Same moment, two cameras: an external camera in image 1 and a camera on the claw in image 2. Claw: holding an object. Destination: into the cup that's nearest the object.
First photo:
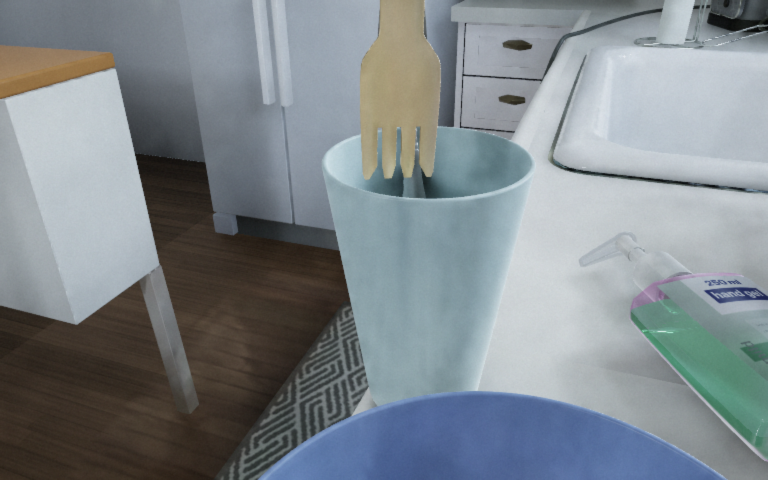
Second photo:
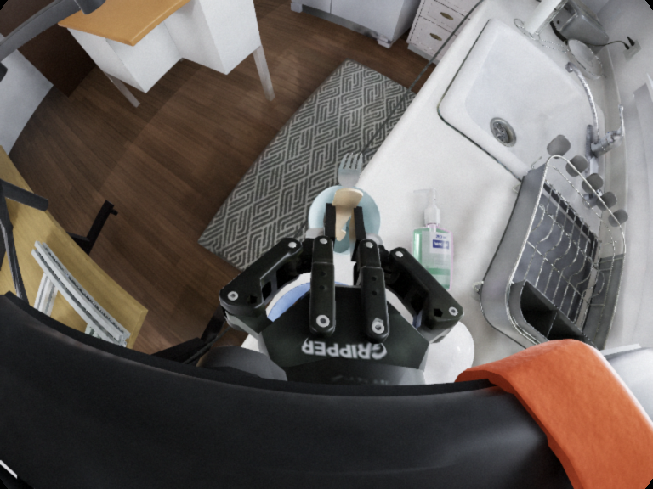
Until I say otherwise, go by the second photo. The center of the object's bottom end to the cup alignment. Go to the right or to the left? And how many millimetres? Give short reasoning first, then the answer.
Lower end at [329, 239], cup at [345, 218]
Gap along the axis ≈ 2.9 mm
Pushed straight in, it lands at [329, 239]
Its miss has a component of 16.3 px to the left
Scale that way ≈ 0.84 px/mm
Offset = 16.3 / 0.84 = 19.4 mm
=> right, 19.4 mm
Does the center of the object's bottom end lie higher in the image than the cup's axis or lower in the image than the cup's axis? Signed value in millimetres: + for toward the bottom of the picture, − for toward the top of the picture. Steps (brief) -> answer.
Lower end at [329, 239], cup at [345, 218]
Gap along the axis ≈ 2.9 mm
Pushed straight in, it lands at [329, 239]
Its miss has a component of 21.1 px toward the bottom of the picture
Scale that way ≈ 0.82 px/mm
Offset = 21.1 / 0.82 = 25.7 mm
=> 25.7
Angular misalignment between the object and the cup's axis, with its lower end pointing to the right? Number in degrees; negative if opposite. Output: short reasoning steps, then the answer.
Lower end at [329, 239]
50 mm back along its center line: [333, 229]
If it were straight, that would be at [331, 230]
The difference has a component of 1.7 px to the right
At about 1.0 px/mm, that's 1.7 / 1.0 = 1.7 mm
Its top leans asin(1.7 / 50) = 2° that way, so its lower end points to the left
=> -2
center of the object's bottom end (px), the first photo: [397, 177]
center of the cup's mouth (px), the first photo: [427, 157]
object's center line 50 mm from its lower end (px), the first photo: [401, 38]
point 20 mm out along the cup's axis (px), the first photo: [428, 110]
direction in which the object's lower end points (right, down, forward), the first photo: [-0.02, 0.89, 0.45]
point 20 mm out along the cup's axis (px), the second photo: [347, 214]
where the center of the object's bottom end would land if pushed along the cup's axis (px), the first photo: [397, 184]
